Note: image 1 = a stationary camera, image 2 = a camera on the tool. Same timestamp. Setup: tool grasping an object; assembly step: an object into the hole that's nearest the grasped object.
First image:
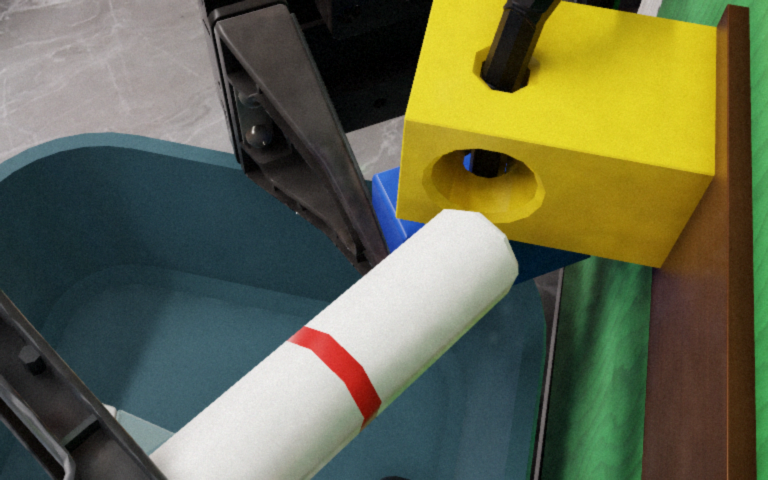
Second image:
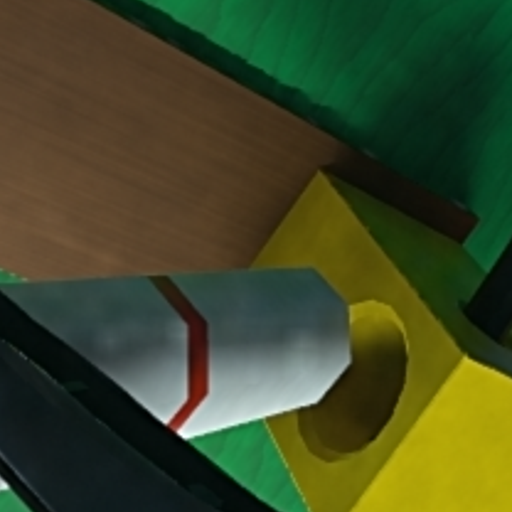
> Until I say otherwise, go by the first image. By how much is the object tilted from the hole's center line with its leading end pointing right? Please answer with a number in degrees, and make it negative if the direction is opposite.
32.1

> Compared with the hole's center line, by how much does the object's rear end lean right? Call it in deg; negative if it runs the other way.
-32.1

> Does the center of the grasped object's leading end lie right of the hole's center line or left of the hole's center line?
right

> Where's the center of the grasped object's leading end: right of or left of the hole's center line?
right

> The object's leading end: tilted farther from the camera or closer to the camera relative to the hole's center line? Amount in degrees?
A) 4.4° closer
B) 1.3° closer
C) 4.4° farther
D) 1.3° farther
C

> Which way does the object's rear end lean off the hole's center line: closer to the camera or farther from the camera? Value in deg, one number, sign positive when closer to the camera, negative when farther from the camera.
4.4

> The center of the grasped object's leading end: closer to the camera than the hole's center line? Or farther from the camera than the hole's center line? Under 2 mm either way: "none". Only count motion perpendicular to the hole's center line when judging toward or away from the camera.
farther

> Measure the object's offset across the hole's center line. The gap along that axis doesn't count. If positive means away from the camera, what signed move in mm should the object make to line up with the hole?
-2.5 mm
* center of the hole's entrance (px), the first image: (482, 187)
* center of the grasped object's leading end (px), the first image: (483, 245)
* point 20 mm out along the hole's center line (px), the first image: (466, 277)
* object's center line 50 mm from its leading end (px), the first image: (282, 423)
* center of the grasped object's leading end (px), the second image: (298, 333)
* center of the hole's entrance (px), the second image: (351, 378)
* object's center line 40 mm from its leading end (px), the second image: (123, 360)
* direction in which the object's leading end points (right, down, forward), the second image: [0.40, 0.16, 0.90]
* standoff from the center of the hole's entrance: 11.0 mm
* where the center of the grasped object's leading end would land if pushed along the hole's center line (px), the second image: (355, 357)
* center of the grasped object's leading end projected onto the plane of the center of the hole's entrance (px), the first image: (491, 197)
